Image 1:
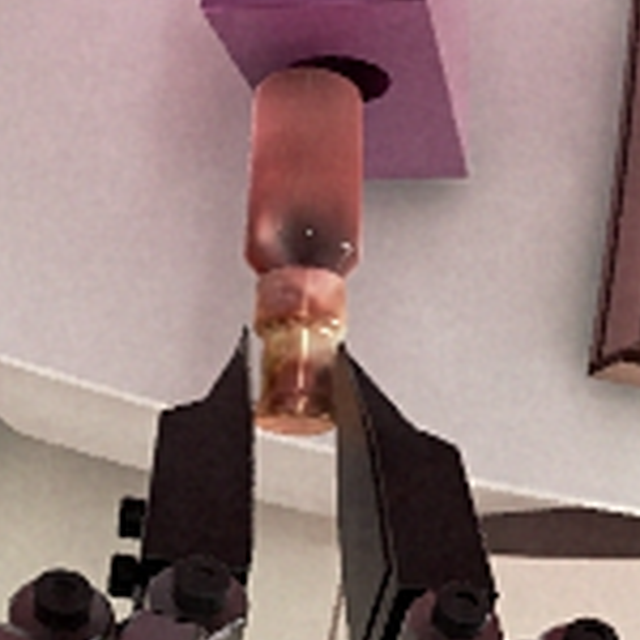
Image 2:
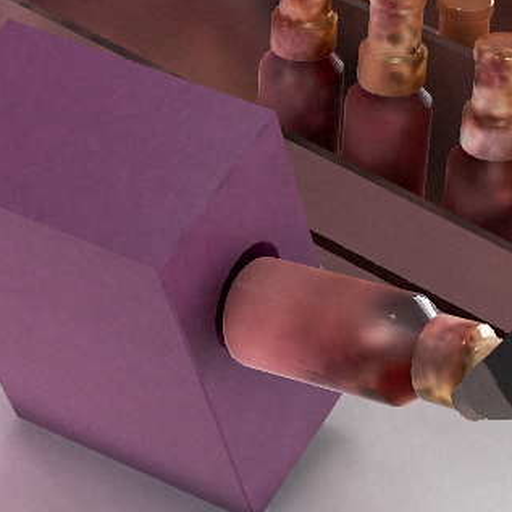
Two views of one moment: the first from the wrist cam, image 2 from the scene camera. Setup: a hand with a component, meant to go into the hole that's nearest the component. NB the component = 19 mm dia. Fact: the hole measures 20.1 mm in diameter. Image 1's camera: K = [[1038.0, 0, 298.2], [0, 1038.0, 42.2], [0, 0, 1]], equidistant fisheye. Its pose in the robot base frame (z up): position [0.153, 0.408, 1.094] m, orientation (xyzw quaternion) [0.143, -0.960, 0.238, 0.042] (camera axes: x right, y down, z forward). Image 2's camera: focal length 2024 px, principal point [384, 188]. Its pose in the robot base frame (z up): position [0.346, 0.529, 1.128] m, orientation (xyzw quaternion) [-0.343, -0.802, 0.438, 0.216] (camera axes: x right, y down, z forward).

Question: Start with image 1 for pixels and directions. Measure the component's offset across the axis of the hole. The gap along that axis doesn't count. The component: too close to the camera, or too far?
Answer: Too close

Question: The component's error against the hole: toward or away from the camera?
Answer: Toward

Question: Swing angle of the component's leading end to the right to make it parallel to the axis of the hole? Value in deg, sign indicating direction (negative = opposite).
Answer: 2

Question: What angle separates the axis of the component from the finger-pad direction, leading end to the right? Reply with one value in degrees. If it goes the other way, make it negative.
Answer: -3

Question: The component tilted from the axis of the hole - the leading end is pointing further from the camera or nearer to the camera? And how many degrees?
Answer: further, 8 deg

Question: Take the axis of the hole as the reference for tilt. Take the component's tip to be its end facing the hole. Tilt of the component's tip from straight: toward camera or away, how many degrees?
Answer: Away, 8°
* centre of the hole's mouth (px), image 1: [335, 81]
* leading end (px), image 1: [308, 92]
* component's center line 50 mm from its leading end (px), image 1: [297, 370]
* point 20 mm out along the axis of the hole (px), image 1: [329, 187]
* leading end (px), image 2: [249, 308]
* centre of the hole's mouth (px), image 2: [248, 296]
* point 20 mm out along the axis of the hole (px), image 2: [347, 335]
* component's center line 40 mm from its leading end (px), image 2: [456, 362]
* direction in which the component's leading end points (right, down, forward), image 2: [-0.86, -0.18, 0.48]
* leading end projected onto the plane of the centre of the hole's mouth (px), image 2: [232, 301]
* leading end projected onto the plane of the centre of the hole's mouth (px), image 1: [309, 73]
